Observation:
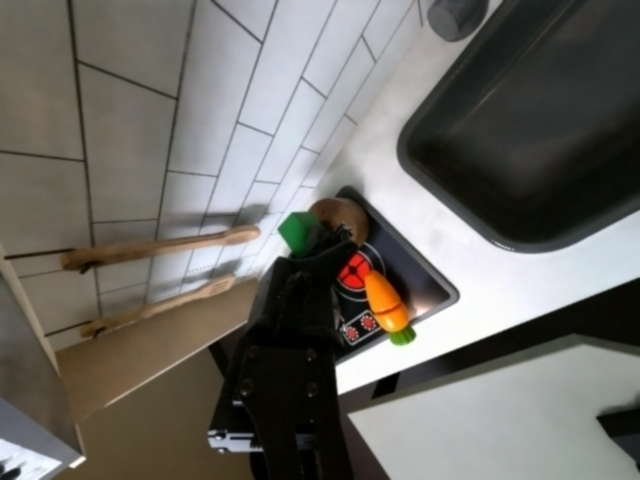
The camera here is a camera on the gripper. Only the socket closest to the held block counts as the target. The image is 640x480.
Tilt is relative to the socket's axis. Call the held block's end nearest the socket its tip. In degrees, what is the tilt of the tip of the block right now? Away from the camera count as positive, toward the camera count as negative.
+6°
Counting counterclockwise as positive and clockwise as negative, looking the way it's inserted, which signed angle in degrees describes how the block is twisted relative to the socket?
-6°
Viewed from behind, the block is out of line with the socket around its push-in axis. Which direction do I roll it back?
Counterclockwise
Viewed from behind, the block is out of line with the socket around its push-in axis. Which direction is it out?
Clockwise
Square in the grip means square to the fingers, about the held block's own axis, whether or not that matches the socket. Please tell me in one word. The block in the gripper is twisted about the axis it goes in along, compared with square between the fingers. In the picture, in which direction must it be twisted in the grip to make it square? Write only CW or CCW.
CCW
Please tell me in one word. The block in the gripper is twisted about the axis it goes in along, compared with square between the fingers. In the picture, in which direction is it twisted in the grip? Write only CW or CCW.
CW
